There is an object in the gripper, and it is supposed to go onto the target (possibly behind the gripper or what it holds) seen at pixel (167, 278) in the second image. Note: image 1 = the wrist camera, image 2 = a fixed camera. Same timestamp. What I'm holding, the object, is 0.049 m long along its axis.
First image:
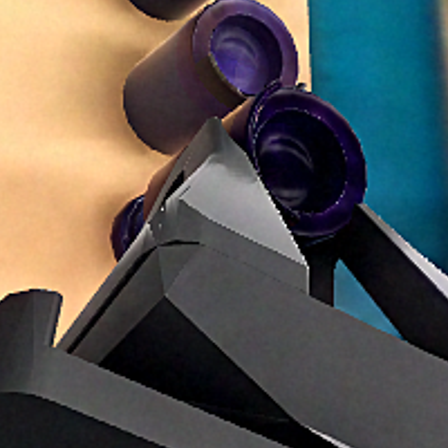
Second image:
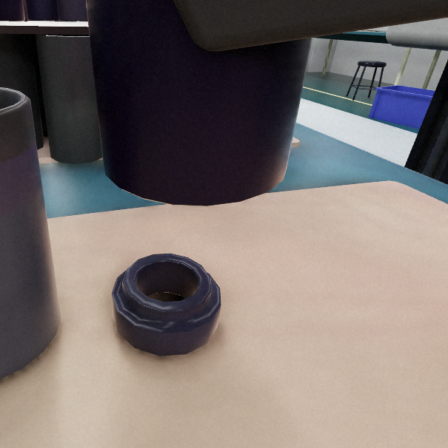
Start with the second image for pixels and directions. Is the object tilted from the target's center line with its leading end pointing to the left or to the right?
Right
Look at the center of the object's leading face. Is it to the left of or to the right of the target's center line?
Right
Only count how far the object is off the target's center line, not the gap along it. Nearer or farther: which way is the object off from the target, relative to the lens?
Nearer
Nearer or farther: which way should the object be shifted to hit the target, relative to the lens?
Farther
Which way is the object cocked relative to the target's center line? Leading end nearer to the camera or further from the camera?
Further
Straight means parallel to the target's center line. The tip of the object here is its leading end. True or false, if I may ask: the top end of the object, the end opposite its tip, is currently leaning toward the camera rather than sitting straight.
True
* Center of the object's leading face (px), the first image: x=203, y=216
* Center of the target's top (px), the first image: x=169, y=233
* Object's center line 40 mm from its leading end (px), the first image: x=293, y=165
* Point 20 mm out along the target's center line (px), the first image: x=205, y=219
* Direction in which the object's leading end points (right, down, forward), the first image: [-0.38, 0.28, 0.88]
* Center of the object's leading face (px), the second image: x=192, y=163
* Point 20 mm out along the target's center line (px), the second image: x=172, y=199
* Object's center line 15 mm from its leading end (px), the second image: x=196, y=70
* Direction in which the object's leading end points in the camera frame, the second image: [0.02, 0.84, 0.53]
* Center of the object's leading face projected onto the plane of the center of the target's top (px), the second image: x=181, y=293
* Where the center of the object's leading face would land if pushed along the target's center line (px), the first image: x=150, y=237
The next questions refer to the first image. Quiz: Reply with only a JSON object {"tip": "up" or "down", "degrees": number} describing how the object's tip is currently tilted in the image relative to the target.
{"tip": "down", "degrees": 3.9}
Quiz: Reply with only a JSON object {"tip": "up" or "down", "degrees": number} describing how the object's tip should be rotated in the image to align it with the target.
{"tip": "up", "degrees": 3.9}
